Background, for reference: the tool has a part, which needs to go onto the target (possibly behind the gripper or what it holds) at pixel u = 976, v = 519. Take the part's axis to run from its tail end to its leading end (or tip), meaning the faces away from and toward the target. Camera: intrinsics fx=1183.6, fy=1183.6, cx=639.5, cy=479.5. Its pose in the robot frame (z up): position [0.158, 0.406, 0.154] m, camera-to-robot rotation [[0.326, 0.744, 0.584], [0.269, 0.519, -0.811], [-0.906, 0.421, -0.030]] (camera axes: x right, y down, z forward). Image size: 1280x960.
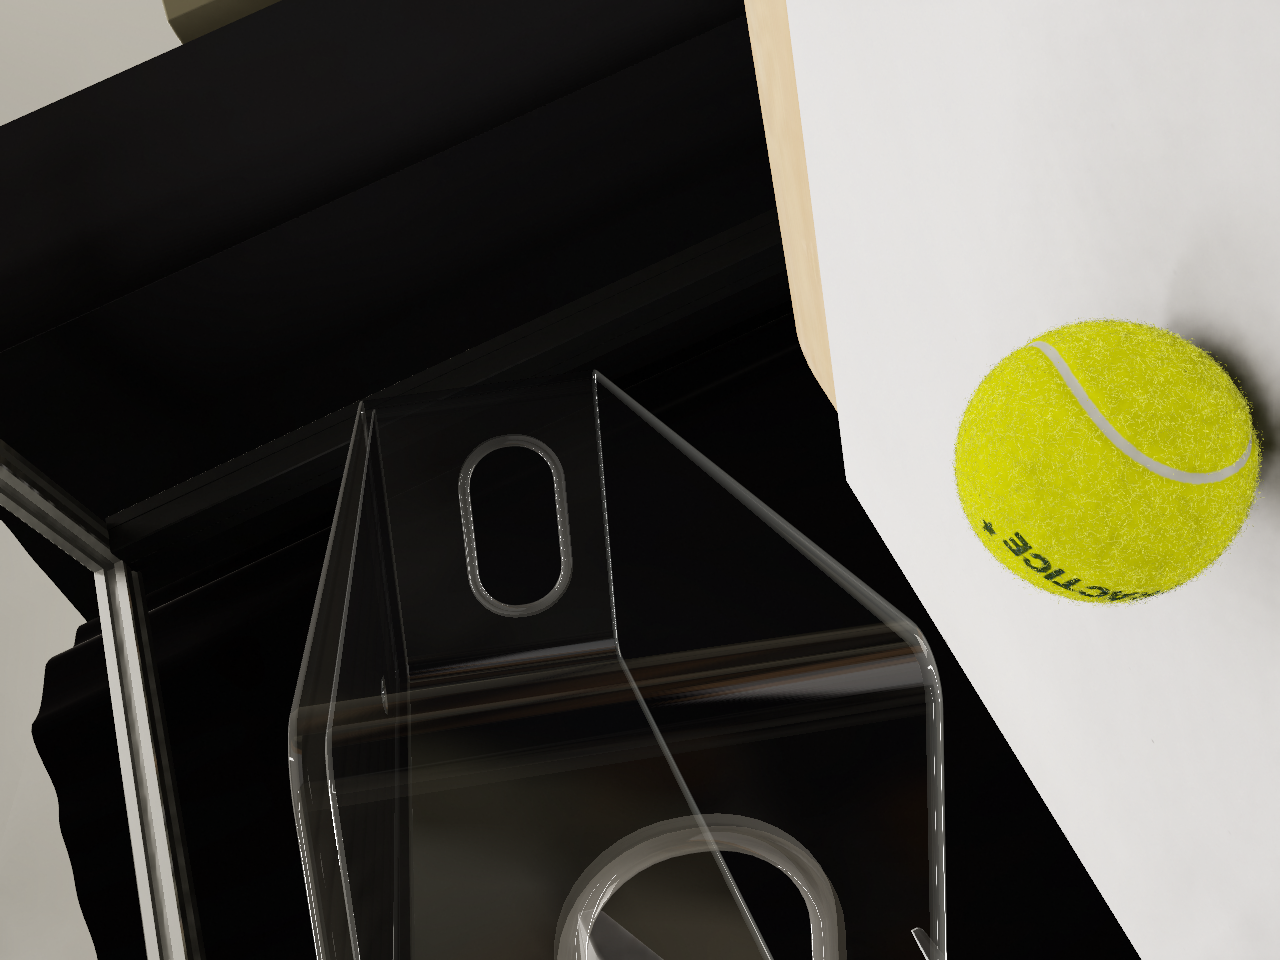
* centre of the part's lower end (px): (700, 649)
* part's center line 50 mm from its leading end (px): (477, 682)
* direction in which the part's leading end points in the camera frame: [0.98, -0.12, 0.17]
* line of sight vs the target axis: 75°
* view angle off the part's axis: 78°
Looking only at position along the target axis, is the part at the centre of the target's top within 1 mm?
no
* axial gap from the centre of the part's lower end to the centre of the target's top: 71.6 mm
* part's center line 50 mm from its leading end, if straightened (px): (498, 744)
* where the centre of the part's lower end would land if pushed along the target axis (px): (985, 515)
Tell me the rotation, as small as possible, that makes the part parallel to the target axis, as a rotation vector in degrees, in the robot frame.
[-4, 19, 0]
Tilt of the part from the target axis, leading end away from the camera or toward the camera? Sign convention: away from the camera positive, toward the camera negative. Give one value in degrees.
11
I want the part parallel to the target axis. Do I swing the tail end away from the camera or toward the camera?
away
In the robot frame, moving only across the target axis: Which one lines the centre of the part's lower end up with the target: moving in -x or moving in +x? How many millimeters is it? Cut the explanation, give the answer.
+x, 5.9 mm
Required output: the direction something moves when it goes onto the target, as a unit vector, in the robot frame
[0.00, 0.00, -1.00]
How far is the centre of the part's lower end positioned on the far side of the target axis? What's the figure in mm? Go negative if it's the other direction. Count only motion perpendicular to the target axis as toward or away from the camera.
-8.5
